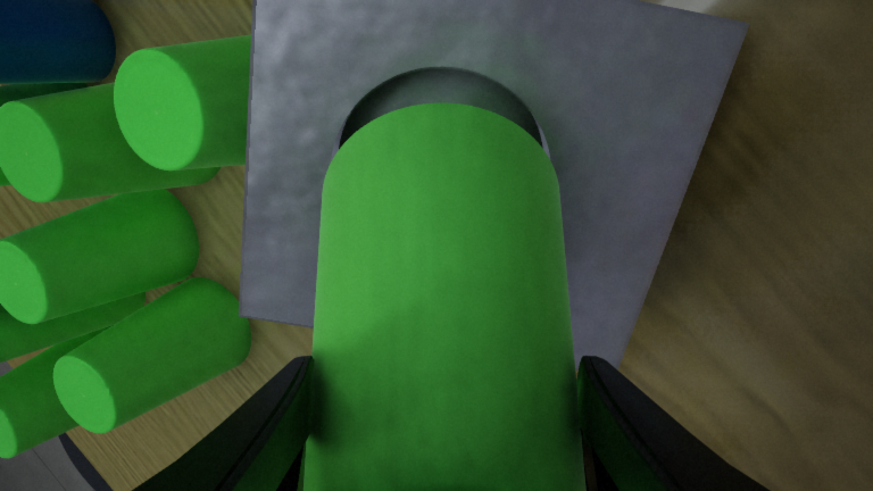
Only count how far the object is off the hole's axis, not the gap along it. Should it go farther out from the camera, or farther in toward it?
Farther in toward the camera, 0.9 mm.

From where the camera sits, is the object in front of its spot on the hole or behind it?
behind

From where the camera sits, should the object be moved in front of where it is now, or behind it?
in front

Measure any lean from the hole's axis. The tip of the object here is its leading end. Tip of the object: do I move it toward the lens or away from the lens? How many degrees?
Away from the lens, 17.0°
